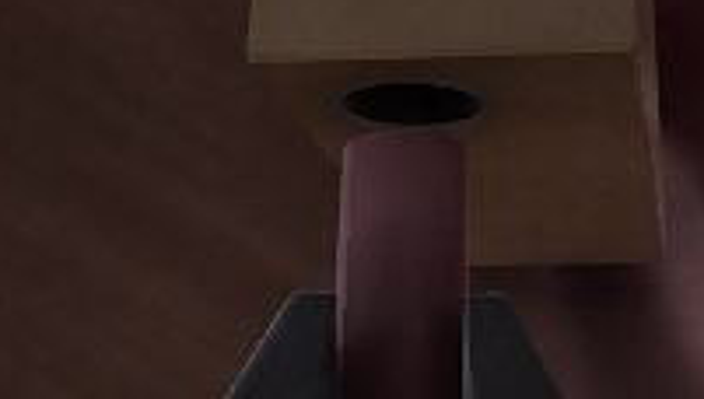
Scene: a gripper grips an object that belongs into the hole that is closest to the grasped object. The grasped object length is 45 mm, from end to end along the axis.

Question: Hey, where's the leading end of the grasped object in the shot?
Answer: [405, 152]
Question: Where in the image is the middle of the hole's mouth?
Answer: [412, 105]
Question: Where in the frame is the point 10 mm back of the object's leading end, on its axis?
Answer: [402, 279]
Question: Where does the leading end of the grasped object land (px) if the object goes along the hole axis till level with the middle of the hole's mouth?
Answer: [407, 99]
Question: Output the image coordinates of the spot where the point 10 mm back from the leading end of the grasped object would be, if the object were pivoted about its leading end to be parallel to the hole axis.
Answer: [401, 282]
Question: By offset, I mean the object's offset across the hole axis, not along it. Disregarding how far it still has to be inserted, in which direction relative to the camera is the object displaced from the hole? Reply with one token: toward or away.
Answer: toward
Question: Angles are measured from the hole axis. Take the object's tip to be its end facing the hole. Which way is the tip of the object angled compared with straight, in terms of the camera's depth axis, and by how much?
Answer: Away from the camera, 6°
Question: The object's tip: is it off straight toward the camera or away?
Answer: Away, by 6°.
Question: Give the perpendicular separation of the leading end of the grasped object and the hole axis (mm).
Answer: 1.6
